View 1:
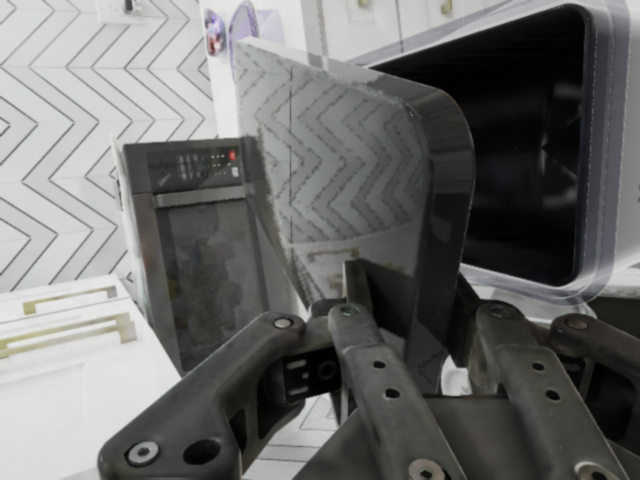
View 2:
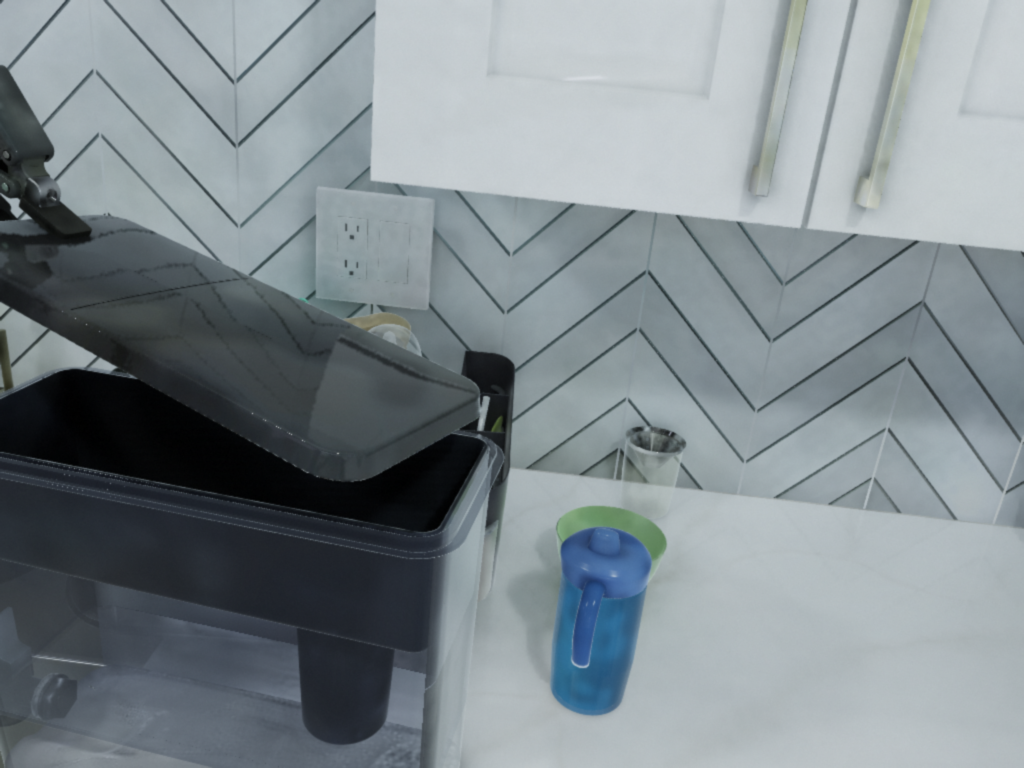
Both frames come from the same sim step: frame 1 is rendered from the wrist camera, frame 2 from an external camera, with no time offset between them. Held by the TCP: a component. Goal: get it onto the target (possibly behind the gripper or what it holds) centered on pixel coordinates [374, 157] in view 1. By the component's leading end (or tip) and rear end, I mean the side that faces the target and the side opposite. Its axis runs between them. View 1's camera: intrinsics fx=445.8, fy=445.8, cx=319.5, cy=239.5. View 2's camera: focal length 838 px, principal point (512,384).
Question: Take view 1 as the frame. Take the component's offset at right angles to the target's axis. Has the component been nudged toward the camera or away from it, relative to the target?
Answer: Toward it

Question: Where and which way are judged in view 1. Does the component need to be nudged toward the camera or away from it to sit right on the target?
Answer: Away from it

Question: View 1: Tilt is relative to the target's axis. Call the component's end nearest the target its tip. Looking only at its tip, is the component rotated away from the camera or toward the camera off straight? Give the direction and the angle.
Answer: Toward the camera, 10°

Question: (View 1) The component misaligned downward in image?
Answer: Yes

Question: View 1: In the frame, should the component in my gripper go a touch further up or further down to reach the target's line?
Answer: up

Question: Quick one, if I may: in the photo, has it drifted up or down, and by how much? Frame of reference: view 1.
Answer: Down, 5 mm
